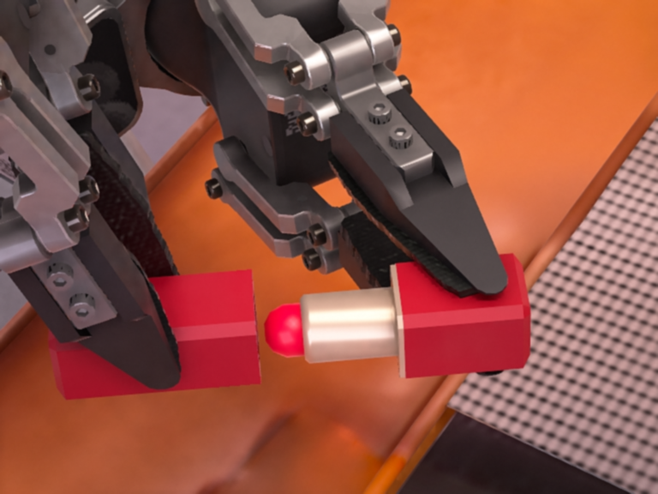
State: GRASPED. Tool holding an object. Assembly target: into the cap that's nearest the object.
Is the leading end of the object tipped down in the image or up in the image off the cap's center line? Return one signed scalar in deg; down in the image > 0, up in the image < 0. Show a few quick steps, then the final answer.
Leading end at (264,332)
50 mm back along its center line: (485,313)
If it were straight, that would be at (485,314)
The difference has a component of 0.9 px up in the image
At about 4.43 px/mm, that's 0.9 / 4.43 = 0.2 mm
Its tail end leans asin(0.2 / 50) = 0° that way
So: 0
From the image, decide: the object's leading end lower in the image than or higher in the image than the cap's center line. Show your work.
Leading end at (264,332), cap at (256,326)
Gap along the axis ≈ 1.9 mm
Pushed straight in, it lands at (256,333)
Its miss has a component of 7.0 px down in the image
Scale that way ≈ 4.42 px/mm
Offset = 7.0 / 4.42 = 1.6 mm
So: lower
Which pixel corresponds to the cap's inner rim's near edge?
(255,326)
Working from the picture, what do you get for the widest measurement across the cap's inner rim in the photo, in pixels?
73 px
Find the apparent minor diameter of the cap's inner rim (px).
2 px
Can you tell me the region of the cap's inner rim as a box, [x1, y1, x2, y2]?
[253, 290, 259, 362]
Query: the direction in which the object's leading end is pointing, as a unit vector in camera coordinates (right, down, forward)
[-1.00, 0.09, -0.02]
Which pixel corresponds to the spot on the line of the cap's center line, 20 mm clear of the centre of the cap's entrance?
(343,319)
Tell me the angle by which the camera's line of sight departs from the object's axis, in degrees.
89°
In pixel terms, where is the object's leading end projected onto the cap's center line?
(264,325)
